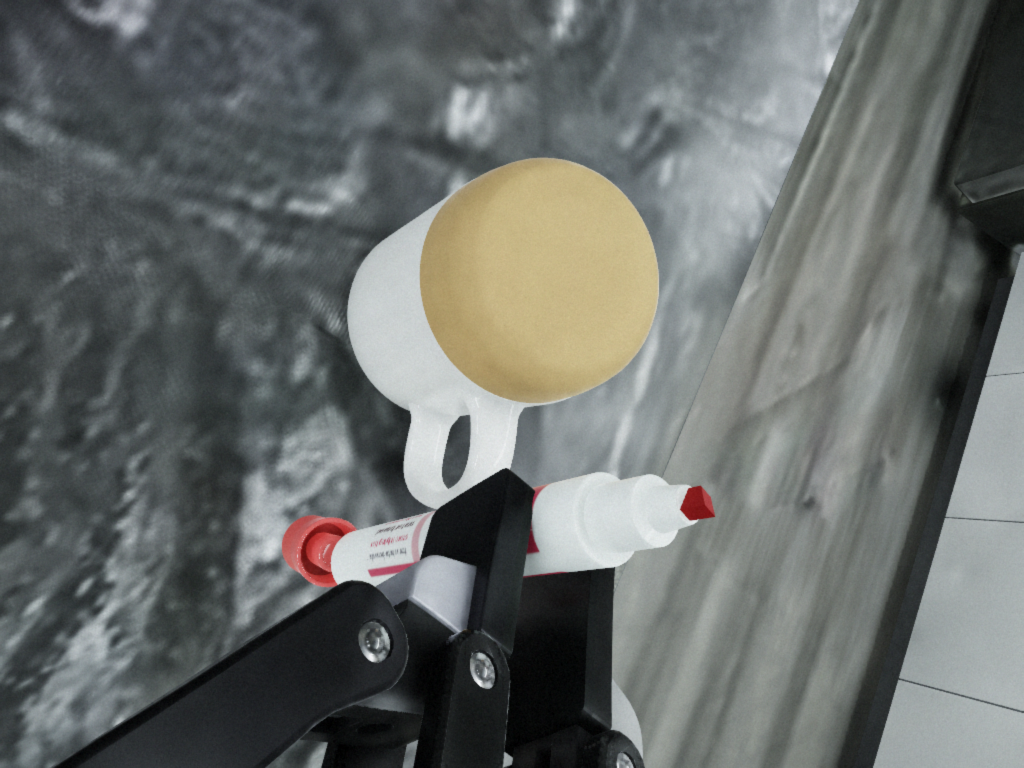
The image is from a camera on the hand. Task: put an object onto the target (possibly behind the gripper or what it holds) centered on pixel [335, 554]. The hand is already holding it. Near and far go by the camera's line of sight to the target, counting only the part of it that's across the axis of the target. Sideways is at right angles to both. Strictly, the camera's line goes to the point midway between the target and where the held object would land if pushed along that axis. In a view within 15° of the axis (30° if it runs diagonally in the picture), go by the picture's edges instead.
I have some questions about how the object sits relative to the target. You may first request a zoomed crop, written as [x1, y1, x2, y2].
[330, 500, 460, 630]
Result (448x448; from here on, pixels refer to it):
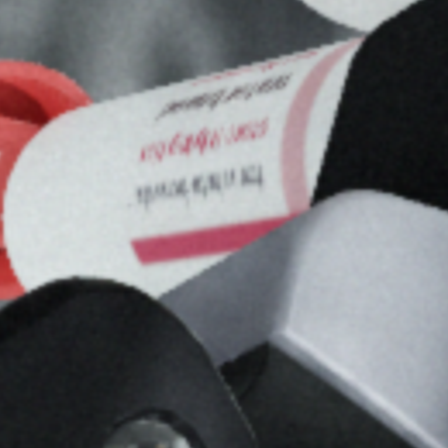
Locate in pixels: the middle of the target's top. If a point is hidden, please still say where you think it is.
(20, 187)
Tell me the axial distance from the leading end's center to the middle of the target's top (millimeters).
4.1 mm
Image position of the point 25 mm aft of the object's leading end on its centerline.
(271, 186)
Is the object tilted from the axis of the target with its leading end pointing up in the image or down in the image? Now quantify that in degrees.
Down, 14.3°
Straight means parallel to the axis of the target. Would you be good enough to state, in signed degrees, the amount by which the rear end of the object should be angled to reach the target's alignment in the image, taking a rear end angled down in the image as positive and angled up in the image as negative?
+14.3°
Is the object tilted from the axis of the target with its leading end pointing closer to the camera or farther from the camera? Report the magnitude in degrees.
Closer, 6.0°
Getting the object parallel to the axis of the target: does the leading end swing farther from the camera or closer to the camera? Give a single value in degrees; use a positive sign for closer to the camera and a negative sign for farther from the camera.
-6.0
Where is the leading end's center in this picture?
(99, 217)
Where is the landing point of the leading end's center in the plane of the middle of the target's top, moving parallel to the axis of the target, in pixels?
(84, 210)
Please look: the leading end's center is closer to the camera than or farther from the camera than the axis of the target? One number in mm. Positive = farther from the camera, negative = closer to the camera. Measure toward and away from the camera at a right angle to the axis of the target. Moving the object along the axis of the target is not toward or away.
5.5
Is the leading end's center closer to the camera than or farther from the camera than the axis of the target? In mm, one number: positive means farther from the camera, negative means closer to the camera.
5.5
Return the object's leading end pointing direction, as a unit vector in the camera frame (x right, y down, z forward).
[-0.63, 0.25, 0.74]
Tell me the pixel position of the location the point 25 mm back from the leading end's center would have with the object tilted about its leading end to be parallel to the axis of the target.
(209, 260)
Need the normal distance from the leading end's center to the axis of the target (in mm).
5.5 mm
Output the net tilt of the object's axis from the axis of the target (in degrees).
15.5°
